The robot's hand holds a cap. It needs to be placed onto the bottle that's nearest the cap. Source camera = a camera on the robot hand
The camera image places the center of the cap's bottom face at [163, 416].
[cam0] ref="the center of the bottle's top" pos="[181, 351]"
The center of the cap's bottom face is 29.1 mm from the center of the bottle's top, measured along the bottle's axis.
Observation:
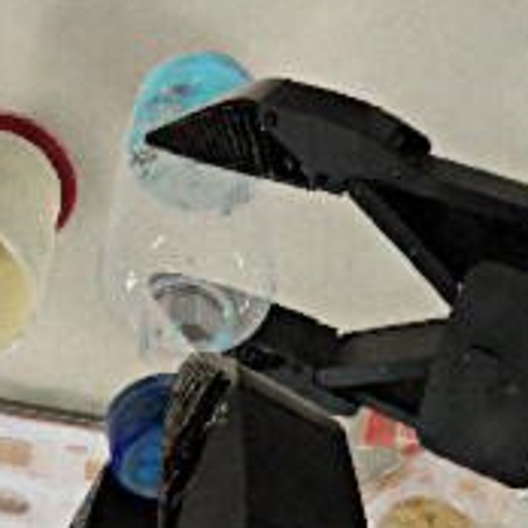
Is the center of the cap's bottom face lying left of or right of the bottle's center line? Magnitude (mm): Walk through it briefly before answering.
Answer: Leading end at [163, 416], bottle at [181, 351]
Gap along the axis ≈ 29.1 mm
Pushed straight on, it lands at [170, 345]
Its miss has a component of 11.2 px left
Scale that way ≈ 3.41 px/mm
Offset = 11.2 / 3.41 = 3.3 mm
Answer: 3.3 mm left
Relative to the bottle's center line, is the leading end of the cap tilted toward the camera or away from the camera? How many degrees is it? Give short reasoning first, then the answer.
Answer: Leading end at [163, 416]
10 mm back along its center line: [169, 444]
If it were straight, that would be at [160, 445]
The difference has a component of 1.2 px toward the camera
At about 2.61 px/mm, that's 1.2 / 2.61 = 0.5 mm
Its tail end leans asin(0.5 / 10) = 3° that way, so its leading end points away from the camera
Answer: 3° away
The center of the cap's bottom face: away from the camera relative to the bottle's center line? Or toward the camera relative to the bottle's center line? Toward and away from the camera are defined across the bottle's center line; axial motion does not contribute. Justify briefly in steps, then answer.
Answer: Leading end at [163, 416], bottle at [181, 351]
Gap along the axis ≈ 29.1 mm
Pushed straight on, it lands at [170, 345]
Its miss has a component of 5.6 px toward the camera
Scale that way ≈ 2.58 px/mm
Offset = 5.6 / 2.58 = 2.2 mm
Answer: Toward
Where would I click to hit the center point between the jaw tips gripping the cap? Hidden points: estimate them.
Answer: [166, 410]
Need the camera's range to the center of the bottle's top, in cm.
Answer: 20.7 cm
